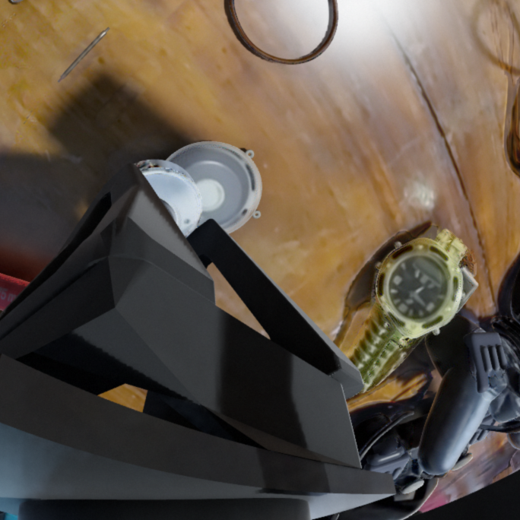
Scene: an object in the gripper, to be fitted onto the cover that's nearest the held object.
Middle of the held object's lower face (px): (152, 203)
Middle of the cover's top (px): (206, 197)
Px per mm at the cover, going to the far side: 2.3
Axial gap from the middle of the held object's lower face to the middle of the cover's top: 3.9 mm
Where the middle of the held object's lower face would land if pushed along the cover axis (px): (151, 198)
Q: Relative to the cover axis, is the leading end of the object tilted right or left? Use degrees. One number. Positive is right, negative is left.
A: -7
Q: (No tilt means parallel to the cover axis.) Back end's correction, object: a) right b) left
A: b
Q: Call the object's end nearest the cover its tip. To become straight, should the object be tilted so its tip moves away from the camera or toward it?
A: It should be tilted so its tip moves away from the camera.
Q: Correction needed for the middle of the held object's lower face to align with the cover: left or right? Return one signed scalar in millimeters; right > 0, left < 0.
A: 20.5
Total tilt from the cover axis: 8 degrees
